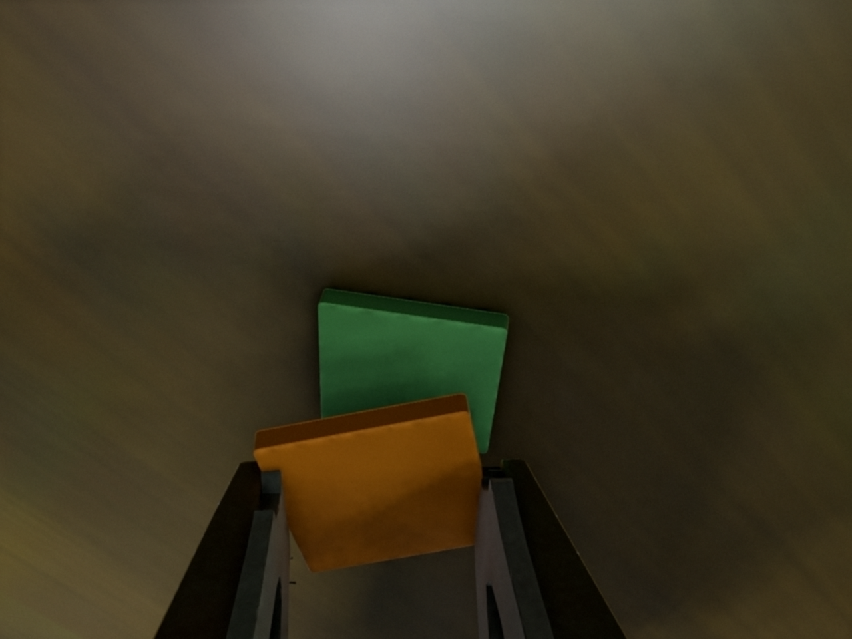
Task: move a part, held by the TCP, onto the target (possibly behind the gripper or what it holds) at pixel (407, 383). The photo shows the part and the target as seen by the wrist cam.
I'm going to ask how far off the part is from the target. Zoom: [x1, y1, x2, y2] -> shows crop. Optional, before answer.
[180, 230, 570, 620]
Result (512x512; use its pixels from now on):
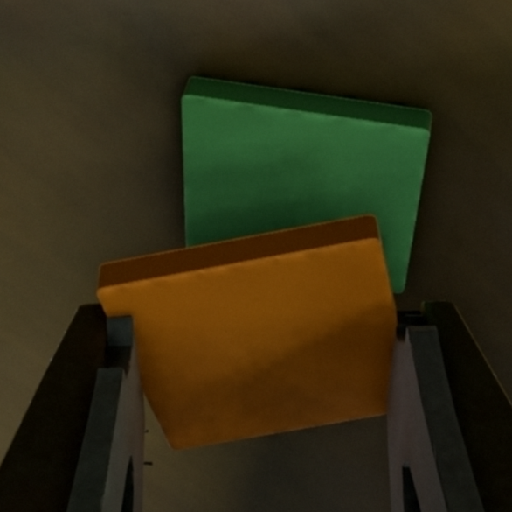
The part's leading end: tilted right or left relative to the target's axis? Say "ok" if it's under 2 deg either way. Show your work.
Leading end at (265, 326)
10 mm back along its center line: (269, 416)
If it were straight, that would be at (244, 417)
The difference has a component of 24.7 px right
At about 11.48 px/mm, that's 24.7 / 11.48 = 2.2 mm
Its back end leans asin(2.2 / 10) = 13° that way, so its leading end points left
So: Left
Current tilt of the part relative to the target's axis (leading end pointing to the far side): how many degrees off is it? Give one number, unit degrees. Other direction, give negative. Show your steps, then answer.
If it were straight, the part would be seen about 53° from end-on
It's seen about 50° from end-on
Its back end leans 53 - 50 = 3° to the near side, so its leading end points to the far side
So: +3
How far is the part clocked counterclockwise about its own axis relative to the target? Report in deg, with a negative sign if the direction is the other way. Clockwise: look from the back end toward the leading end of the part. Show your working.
Across its leading end, its midline runs from (137, 349) to (395, 303)
Matched to the target, that would run from (132, 329) to (395, 323)
So it's rolled about 14° counterclockwise
So: +14
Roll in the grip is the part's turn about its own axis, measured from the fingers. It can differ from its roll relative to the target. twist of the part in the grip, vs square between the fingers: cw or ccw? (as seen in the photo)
ccw
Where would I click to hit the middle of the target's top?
(298, 201)
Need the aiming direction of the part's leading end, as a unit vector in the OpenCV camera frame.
[-0.08, -0.64, 0.76]
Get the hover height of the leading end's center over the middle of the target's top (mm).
16.7
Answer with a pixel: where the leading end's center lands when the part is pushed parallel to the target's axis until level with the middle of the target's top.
(295, 199)
